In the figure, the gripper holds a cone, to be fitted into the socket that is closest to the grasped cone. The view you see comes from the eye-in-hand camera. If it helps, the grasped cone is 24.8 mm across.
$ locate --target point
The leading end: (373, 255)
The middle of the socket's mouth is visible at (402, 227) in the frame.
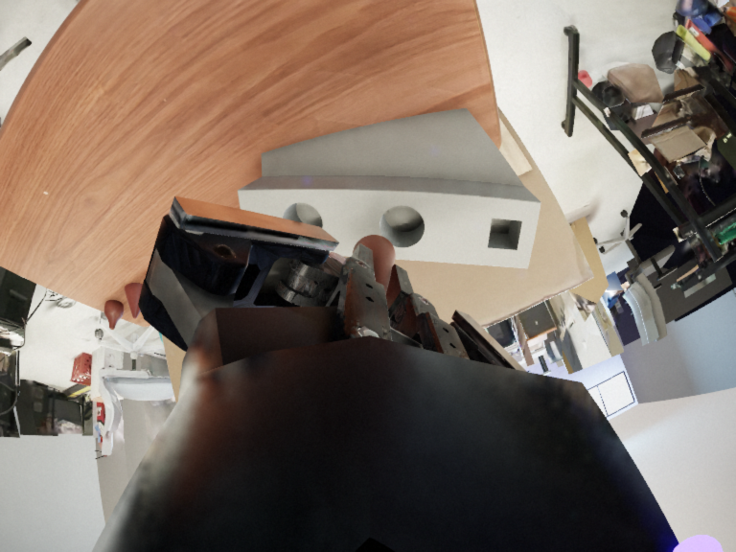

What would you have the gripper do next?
Tilt the cone's back end 6.6° left and 13.4° away from the camera, pivoting on its leading end. Move the cone 12.2 mm right and 8.0 mm toward the camera. Then slide it straight in.
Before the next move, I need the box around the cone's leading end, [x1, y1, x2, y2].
[352, 234, 395, 276]
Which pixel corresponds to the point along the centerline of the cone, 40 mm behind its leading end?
(375, 278)
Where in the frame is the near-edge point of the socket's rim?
(407, 206)
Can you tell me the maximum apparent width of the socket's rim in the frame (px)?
45 px
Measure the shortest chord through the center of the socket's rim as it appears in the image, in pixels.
42 px
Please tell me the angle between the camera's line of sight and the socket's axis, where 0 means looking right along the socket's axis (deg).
21.7°
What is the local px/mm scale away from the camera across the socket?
1.4
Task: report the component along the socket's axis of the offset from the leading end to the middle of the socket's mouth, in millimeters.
33.9 mm
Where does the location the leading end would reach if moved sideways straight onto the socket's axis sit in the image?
(397, 249)
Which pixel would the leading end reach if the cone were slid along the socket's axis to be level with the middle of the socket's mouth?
(381, 233)
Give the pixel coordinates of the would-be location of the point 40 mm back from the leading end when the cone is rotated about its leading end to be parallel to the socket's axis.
(361, 293)
